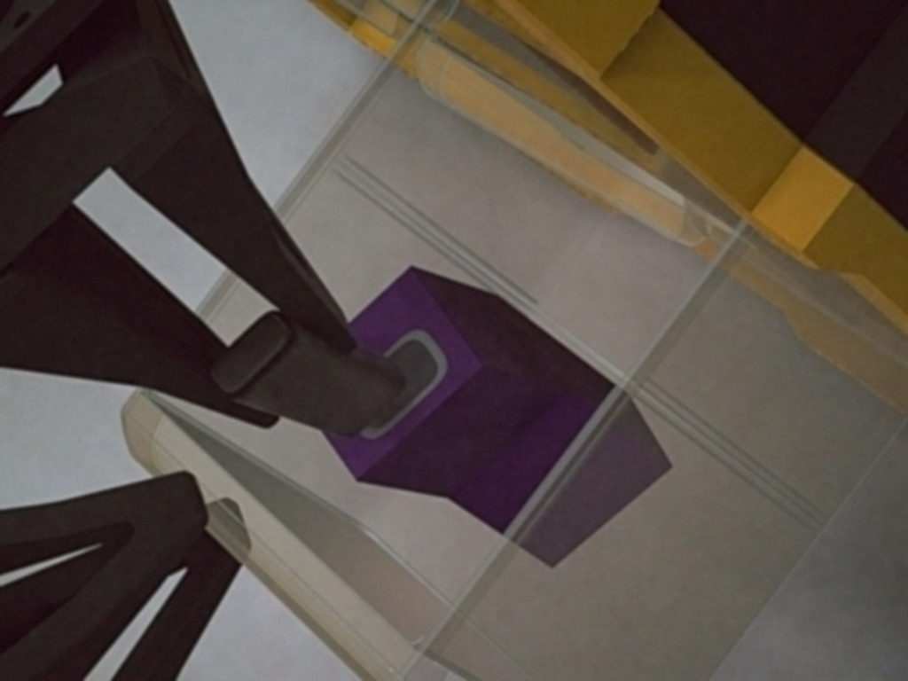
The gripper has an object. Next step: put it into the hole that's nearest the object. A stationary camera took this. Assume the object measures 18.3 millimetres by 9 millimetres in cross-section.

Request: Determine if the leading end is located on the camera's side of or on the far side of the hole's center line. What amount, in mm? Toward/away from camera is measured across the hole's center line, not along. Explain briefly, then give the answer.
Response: Leading end at (369, 399), hole at (394, 384)
Gap along the axis ≈ 5.8 mm
Pushed straight in, it lands at (382, 402)
Its miss has a component of 7.5 px away from the camera
Scale that way ≈ 4.46 px/mm
Offset = 7.5 / 4.46 = 1.7 mm
Final answer: 1.7 mm to the far side
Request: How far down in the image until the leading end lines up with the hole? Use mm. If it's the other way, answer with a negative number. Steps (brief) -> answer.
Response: Leading end at (369, 399), hole at (394, 384)
Gap along the axis ≈ 5.8 mm
Pushed straight in, it lands at (382, 402)
Its miss has a component of 20.5 px down in the image
Scale that way ≈ 5.01 px/mm
Offset = 20.5 / 5.01 = 4.1 mm
Final answer: -4.1
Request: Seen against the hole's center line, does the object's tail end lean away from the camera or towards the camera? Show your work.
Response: If it were straight, the object would be seen about 27° from end-on
It's seen about 23° from end-on
Its tail end leans 27 - 23 = 4° towards the camera, so its leading end points away from the camera
Final answer: Towards
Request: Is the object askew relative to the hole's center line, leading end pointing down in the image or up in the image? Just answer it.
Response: Down
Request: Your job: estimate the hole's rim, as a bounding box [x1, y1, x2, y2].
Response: [351, 339, 437, 429]
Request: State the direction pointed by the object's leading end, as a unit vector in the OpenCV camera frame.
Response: [0.34, 0.16, 0.93]
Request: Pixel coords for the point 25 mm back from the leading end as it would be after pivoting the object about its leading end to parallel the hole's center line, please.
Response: (311, 385)
